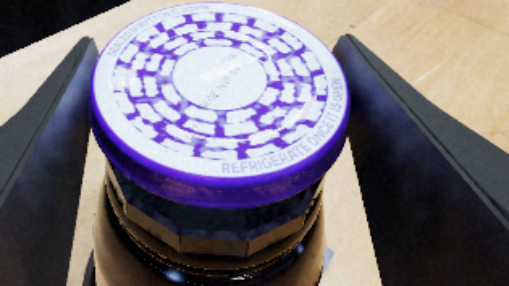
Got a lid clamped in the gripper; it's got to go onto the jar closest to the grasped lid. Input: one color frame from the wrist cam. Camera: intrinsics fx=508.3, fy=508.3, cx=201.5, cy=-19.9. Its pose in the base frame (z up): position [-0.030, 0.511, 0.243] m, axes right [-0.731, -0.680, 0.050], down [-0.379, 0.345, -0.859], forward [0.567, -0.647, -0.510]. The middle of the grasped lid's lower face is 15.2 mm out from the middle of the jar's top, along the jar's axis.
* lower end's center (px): [218, 96]
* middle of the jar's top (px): [216, 138]
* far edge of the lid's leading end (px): [225, 21]
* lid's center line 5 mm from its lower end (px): [219, 81]
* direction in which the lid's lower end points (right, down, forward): [-0.03, 0.85, 0.52]
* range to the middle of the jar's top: 14.7 cm
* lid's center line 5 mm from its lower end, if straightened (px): [219, 81]
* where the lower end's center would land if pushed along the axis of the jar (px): [214, 136]
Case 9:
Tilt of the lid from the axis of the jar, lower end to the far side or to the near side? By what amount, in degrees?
far side, 1°
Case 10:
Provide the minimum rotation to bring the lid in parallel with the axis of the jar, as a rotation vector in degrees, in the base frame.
[1, 0, 0]
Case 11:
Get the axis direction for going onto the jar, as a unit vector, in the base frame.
[0.00, 0.00, -1.00]
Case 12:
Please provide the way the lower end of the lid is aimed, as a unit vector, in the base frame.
[0.00, -0.02, -1.00]
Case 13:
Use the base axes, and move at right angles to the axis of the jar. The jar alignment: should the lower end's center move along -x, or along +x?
-x
